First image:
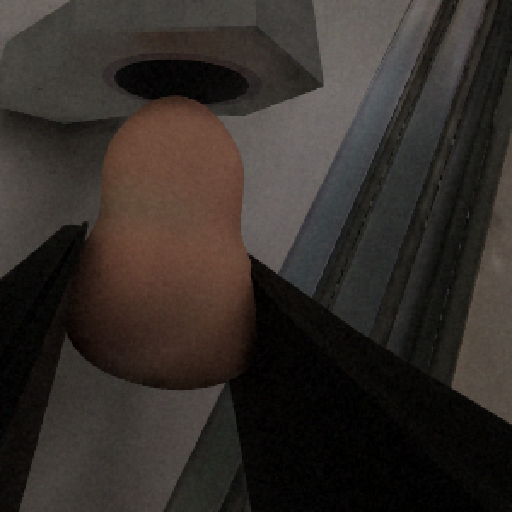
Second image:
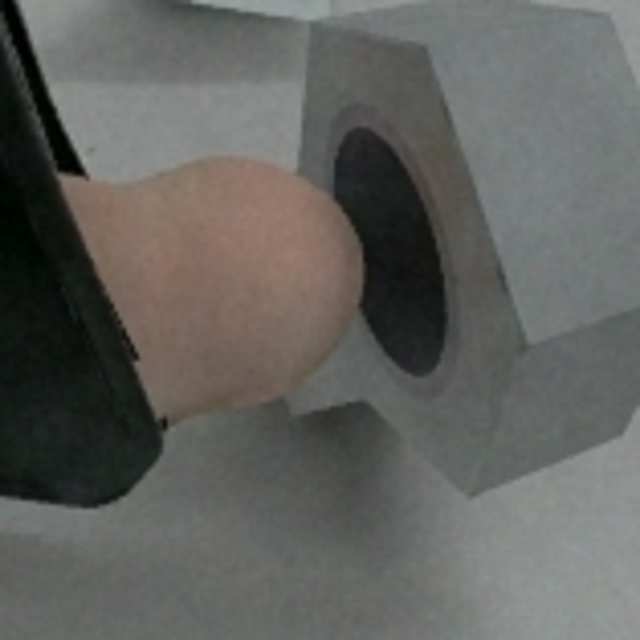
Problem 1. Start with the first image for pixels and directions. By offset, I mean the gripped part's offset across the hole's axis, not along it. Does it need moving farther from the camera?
Yes.

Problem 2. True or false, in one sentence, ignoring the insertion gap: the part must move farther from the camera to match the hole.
True, it must move farther from the camera.
